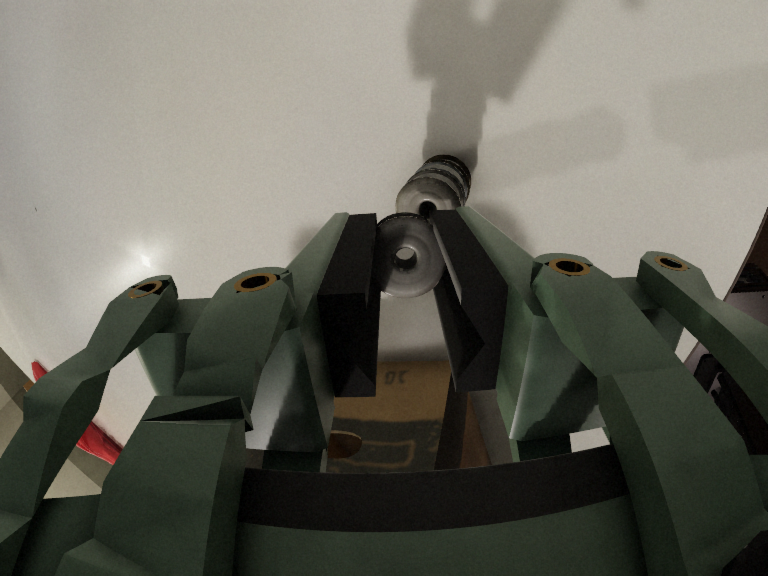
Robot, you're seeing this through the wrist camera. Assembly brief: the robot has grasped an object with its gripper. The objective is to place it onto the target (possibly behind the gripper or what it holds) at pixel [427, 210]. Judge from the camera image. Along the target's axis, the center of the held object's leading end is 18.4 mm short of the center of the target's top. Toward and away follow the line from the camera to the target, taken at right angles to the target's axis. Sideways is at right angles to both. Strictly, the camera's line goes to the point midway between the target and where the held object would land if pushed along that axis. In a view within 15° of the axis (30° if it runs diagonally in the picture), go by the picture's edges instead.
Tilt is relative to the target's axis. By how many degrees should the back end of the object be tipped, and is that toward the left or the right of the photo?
7°, toward the left.

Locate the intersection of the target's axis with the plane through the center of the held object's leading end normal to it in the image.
(416, 232)

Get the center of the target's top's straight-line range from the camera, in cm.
11.9 cm

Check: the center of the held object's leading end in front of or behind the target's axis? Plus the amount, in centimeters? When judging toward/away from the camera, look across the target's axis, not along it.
Behind, 0.66 cm

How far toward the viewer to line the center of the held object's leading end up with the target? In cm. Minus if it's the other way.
0.66

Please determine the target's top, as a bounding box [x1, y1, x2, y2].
[394, 177, 461, 241]

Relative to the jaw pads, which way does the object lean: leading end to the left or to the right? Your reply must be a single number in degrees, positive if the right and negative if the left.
0

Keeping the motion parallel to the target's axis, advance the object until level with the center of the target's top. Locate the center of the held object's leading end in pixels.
(417, 225)

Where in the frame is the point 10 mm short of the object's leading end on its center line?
(405, 257)

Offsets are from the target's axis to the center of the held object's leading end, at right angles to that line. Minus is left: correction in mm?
0.9 mm

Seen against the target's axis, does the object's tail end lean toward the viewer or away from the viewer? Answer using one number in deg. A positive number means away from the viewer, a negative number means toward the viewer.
-20

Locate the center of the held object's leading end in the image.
(404, 249)
